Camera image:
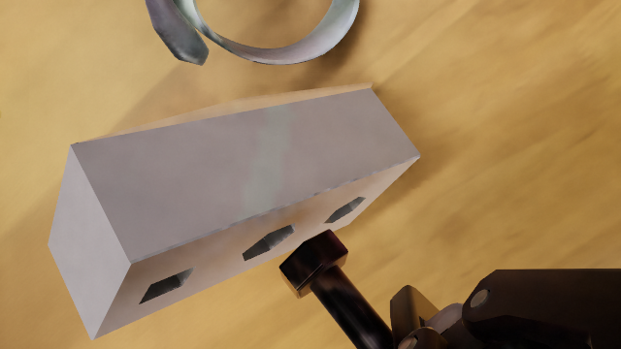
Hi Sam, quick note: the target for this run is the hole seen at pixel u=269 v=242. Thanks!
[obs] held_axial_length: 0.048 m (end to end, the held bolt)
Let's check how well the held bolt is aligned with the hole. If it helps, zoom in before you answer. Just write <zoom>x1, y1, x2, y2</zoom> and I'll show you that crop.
<zoom>170, 69, 450, 349</zoom>
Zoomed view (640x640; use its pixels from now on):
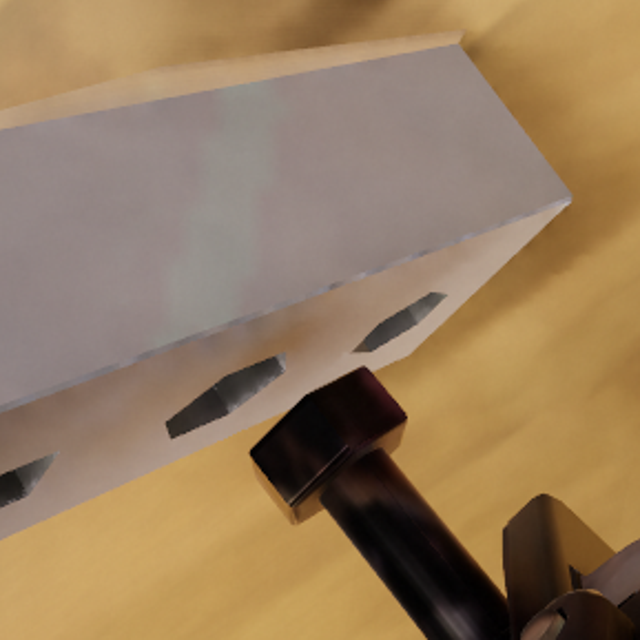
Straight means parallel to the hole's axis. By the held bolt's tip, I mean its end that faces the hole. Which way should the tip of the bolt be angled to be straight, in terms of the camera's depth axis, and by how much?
Toward the camera, 5°
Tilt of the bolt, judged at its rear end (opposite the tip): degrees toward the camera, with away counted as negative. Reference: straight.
5°
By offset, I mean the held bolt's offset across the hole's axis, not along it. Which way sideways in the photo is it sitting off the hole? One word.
right
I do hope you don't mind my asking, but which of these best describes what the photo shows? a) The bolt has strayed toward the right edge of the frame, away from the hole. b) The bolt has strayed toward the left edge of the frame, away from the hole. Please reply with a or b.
a
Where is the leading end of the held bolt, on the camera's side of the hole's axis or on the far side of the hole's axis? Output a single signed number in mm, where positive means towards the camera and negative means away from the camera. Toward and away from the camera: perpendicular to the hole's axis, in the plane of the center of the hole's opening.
11.2
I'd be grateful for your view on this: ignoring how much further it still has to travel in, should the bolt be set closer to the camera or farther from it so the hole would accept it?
farther
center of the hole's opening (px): (227, 396)
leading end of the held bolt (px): (304, 415)
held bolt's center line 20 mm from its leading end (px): (396, 530)
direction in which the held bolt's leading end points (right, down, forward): [-0.62, -0.71, 0.35]
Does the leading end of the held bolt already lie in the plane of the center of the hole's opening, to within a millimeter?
no
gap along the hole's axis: 10.6 mm
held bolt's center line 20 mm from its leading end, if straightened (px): (383, 542)
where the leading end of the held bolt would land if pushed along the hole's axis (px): (264, 352)
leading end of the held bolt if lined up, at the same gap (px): (264, 456)
